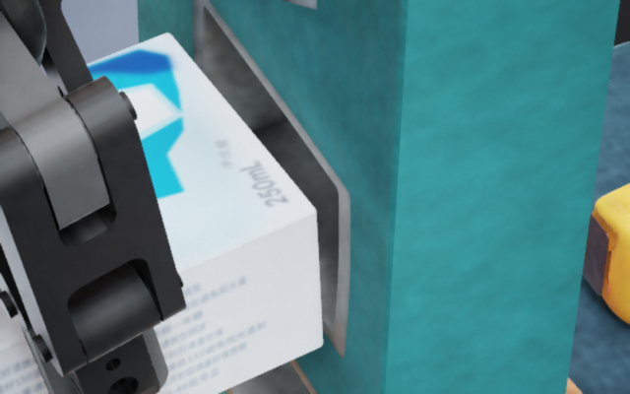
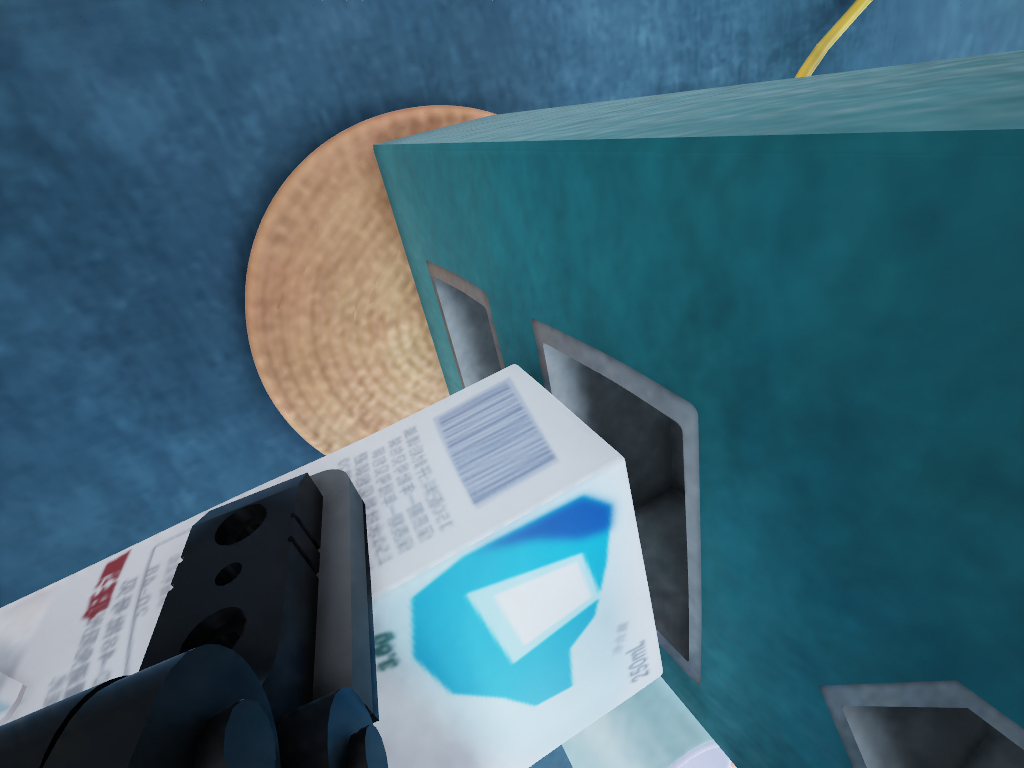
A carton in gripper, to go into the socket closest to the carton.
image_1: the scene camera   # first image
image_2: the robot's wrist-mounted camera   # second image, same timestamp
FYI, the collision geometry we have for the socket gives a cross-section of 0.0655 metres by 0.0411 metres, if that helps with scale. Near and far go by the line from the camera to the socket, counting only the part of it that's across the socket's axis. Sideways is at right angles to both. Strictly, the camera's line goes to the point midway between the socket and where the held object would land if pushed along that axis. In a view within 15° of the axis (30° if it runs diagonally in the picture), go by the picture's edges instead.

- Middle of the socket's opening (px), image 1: [267, 166]
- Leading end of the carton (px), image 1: [246, 184]
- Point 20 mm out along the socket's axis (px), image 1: [180, 194]
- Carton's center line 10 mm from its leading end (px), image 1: [204, 202]
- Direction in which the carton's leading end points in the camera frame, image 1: [0.87, -0.37, 0.33]
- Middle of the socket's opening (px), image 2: [616, 503]
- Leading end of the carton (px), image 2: [591, 518]
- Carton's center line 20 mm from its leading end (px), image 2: [509, 565]
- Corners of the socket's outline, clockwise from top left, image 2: [541, 338], [685, 424], [689, 666], [579, 544]
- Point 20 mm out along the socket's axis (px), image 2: [537, 550]
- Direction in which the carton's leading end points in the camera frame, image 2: [0.88, -0.42, 0.24]
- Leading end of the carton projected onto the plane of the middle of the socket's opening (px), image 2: [612, 505]
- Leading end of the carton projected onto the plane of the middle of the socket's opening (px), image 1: [271, 176]

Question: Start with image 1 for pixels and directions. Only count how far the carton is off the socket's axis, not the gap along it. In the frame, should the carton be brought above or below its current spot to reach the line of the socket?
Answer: Above

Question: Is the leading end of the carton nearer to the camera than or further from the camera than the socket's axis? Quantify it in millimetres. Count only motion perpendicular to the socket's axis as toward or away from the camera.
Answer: 0 mm
